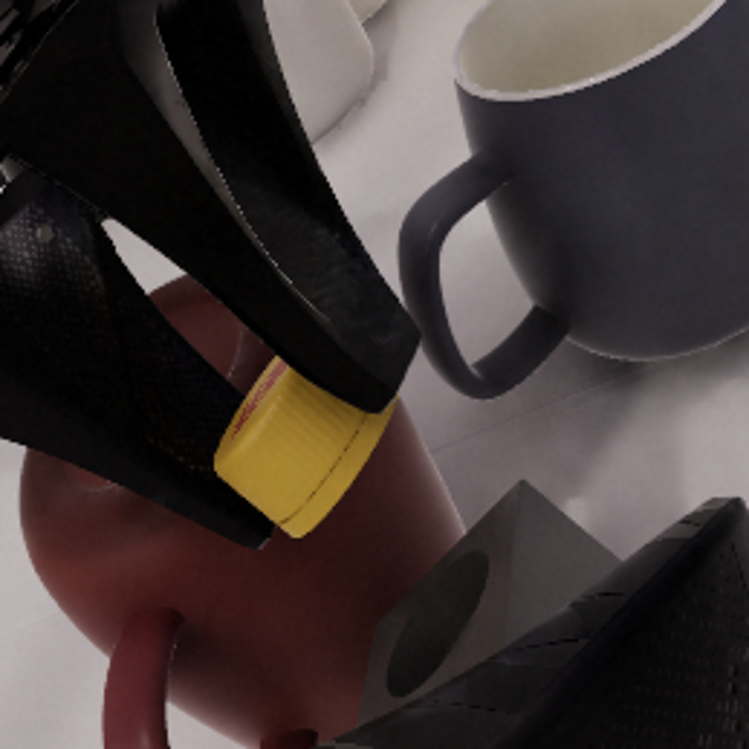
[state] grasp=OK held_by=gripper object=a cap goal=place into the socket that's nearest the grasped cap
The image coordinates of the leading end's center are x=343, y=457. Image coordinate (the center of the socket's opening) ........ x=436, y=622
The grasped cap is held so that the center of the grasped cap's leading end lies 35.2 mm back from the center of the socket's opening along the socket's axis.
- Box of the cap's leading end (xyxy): [291, 380, 400, 538]
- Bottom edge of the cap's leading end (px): x=292, y=536
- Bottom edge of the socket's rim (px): x=389, y=694
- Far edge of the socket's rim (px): x=416, y=604
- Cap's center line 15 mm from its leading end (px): x=274, y=399
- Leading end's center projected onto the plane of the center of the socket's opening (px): x=499, y=586
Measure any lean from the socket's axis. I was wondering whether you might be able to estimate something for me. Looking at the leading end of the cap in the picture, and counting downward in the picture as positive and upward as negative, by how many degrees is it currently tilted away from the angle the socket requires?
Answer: -2°
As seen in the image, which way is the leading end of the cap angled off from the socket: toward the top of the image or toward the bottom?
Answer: top
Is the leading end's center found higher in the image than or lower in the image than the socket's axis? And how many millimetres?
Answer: Higher, 12.2 mm
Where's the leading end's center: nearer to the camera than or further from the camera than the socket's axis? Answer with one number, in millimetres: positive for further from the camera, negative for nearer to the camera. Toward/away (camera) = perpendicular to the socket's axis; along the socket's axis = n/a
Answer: -18.4
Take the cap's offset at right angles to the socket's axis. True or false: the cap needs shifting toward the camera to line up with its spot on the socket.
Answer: False
